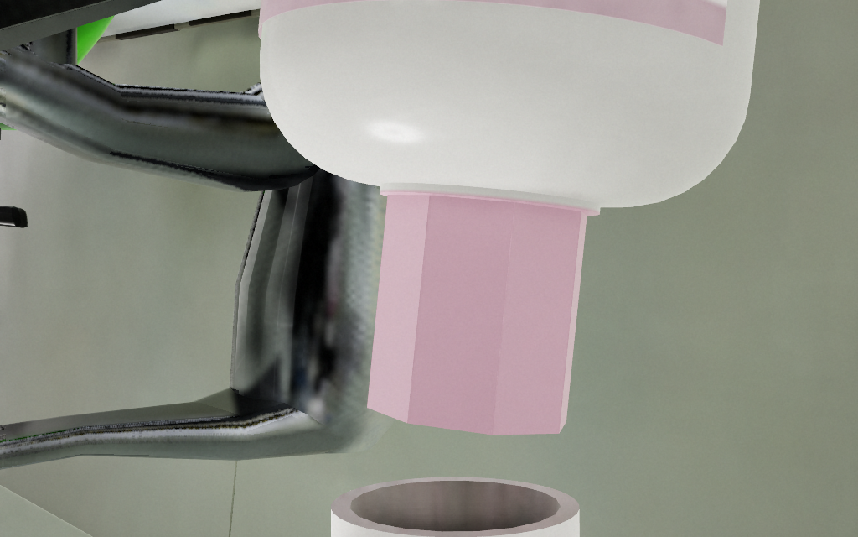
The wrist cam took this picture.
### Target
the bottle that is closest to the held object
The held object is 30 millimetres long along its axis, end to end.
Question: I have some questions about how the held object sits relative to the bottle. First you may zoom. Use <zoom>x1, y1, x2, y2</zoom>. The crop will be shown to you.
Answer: <zoom>300, 87, 750, 537</zoom>
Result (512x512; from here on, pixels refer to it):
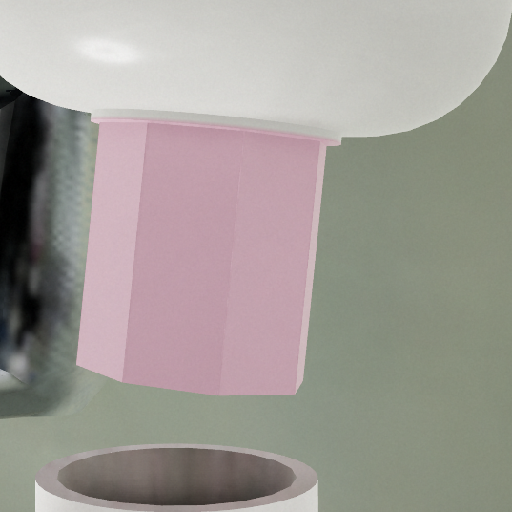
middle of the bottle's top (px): [192, 373]
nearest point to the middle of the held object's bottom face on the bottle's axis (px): [181, 487]
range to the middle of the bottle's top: 9.3 cm
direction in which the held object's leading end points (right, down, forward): [0.00, -1.00, -0.01]
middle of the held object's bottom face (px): [176, 473]
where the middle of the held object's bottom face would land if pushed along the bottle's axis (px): [186, 365]

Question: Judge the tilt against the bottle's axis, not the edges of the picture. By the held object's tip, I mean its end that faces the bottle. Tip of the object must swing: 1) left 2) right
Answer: 2

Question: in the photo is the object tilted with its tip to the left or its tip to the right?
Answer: left

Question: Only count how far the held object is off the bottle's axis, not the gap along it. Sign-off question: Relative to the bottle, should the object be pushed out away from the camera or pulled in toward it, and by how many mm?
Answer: In toward the camera, 4.3 mm
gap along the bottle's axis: 9.2 mm
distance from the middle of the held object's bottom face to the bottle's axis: 4.3 mm
